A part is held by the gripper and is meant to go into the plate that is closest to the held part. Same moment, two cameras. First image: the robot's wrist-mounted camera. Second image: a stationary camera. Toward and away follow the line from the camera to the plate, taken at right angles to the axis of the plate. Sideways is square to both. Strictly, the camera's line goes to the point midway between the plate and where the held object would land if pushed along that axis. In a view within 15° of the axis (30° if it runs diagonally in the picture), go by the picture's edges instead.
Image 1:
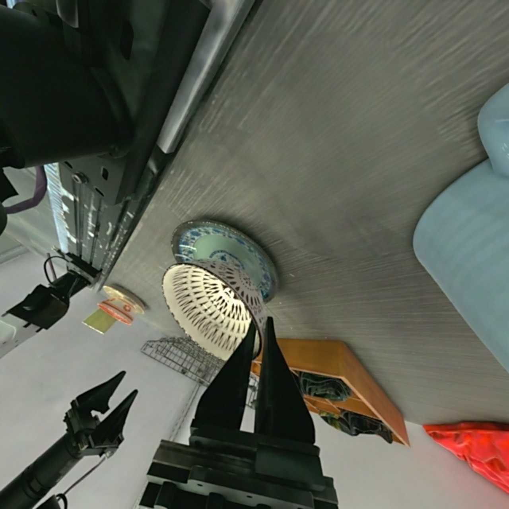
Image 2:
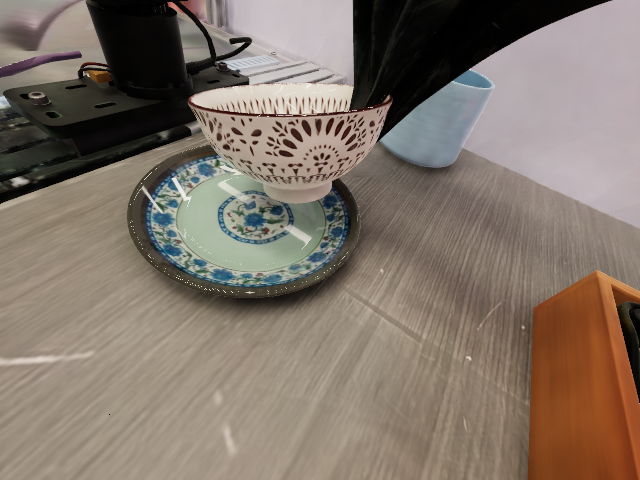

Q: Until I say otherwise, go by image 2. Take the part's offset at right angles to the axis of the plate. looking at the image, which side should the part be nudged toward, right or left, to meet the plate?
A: left
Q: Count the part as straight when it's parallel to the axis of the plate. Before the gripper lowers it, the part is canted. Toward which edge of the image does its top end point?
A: Left
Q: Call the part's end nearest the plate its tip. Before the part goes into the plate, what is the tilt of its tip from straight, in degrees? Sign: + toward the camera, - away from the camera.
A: +12°
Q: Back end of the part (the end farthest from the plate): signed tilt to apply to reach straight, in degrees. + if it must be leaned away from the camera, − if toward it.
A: -12°
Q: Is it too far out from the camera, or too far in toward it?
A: Too far out from the camera, 7.7 mm.
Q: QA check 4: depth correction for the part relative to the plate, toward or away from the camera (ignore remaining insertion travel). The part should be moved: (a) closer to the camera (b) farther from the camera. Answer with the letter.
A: a
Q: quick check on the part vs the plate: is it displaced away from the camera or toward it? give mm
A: away from the camera, 7.7 mm
